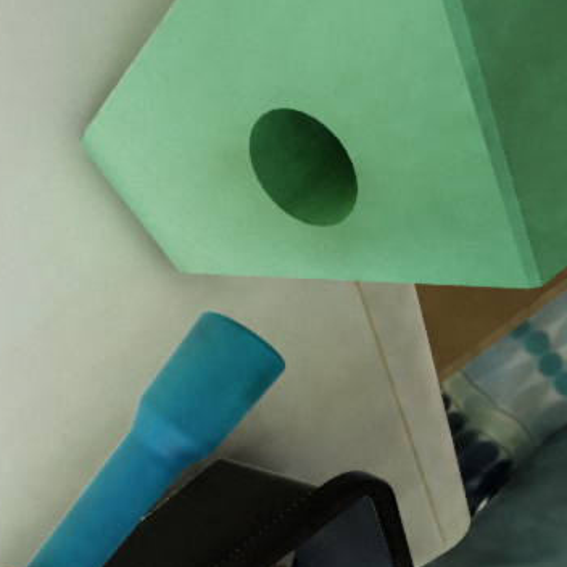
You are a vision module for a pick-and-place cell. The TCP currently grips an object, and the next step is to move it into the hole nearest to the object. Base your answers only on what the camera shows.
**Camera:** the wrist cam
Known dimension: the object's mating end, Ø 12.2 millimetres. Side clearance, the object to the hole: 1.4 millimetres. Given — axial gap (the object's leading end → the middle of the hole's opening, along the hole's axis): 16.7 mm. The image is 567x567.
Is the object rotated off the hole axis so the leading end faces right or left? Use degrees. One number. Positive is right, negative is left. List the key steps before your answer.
Leading end at x=244, y=338
30 mm back along its center line: x=99, y=519
If it were straight, that would be at x=75, y=503
The difference has a component of 29.1 px right
At about 6.86 px/mm, that's 29.1 / 6.86 = 4.2 mm
Its back end leans asin(4.2 / 30) = 8° that way, so its leading end points left
Answer: -8
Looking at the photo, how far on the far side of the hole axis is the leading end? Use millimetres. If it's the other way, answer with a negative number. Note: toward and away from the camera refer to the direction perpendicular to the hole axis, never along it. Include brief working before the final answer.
Leading end at x=244, y=338, hole at x=299, y=173
Gap along the axis ≈ 16.7 mm
Pushed straight in, it lands at x=366, y=219
Its miss has a component of 14.6 px to the near side
Scale that way ≈ 6.16 px/mm
Offset = 14.6 / 6.16 = 2.4 mm
Answer: -2.4
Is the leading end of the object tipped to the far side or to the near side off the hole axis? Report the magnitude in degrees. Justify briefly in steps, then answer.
If it were straight, the object would be seen about 75° from end-on
It's seen about 79° from end-on
Its back end leans 79 - 75 = 4° to the far side, so its leading end points to the near side
Answer: 4° to the near side
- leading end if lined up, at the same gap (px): x=188, y=291
